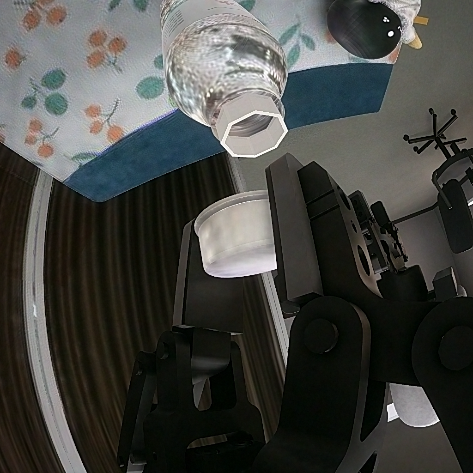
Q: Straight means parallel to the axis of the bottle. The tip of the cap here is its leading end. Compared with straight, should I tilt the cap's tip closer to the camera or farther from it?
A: Closer to the camera.
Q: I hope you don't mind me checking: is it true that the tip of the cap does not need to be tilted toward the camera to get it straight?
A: No
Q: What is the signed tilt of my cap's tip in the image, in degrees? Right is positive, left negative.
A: 2.4°
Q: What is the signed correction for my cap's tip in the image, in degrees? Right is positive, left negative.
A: -2.4°
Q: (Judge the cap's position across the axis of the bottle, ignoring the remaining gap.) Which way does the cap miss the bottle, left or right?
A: left
